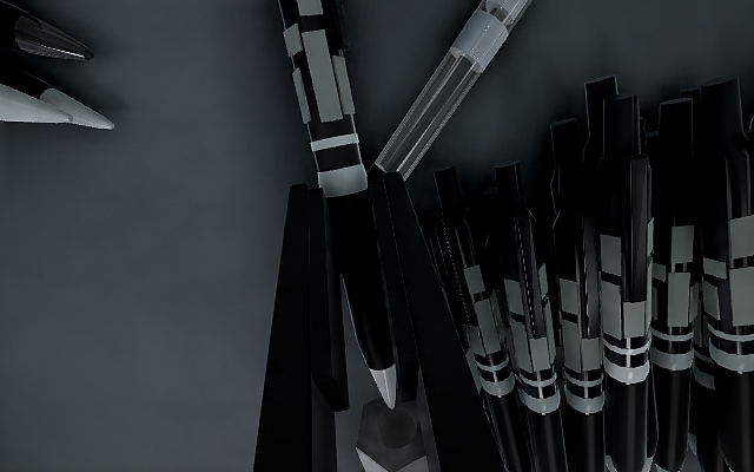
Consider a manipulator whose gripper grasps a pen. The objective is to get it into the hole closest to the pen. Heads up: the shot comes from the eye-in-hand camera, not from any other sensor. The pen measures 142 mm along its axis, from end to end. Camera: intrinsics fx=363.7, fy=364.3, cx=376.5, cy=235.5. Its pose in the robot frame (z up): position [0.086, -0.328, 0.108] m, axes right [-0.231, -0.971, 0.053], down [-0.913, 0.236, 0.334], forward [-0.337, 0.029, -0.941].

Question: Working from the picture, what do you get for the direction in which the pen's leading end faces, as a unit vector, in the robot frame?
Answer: [-0.99, 0.05, 0.11]
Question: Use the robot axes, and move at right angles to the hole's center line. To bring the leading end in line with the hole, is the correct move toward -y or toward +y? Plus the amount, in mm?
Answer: 0 mm
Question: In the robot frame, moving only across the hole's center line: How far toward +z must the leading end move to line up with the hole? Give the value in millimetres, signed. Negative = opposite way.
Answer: 4
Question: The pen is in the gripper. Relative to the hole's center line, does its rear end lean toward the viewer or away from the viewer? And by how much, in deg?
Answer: 20 degrees away
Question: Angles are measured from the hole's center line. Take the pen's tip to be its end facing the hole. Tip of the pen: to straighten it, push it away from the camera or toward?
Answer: Away
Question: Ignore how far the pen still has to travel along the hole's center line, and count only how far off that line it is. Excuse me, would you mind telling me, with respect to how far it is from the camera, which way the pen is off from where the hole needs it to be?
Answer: Too far from the camera
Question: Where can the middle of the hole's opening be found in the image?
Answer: [395, 426]
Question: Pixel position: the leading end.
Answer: [391, 407]
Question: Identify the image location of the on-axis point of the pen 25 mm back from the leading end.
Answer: [374, 328]
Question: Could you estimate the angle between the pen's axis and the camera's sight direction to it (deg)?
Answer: 51
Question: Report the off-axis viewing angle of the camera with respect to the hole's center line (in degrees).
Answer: 29
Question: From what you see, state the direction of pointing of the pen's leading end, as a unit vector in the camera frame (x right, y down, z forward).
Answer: [0.19, 0.95, 0.23]
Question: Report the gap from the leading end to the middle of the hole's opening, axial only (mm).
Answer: 2
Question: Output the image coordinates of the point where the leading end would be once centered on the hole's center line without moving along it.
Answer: [394, 422]
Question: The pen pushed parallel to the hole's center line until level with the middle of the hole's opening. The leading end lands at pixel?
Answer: [392, 410]
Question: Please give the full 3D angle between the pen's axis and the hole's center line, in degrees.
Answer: 20
